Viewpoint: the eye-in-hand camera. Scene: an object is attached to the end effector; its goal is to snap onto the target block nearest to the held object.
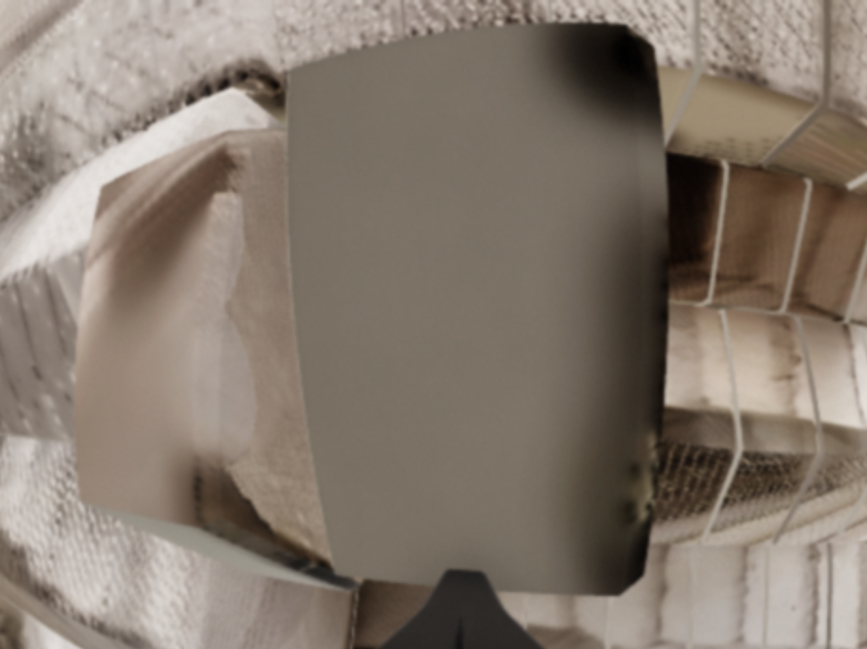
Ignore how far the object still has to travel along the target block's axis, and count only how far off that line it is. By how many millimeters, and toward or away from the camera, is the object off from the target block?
13 mm toward the camera.

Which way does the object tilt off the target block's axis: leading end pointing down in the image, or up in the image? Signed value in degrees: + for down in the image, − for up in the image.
1.7

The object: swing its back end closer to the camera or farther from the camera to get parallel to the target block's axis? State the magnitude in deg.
farther, 0.3 degrees
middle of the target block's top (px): (363, 350)
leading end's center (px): (426, 305)
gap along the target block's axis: 33 mm
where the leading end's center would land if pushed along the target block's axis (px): (350, 309)
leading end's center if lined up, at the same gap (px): (434, 349)
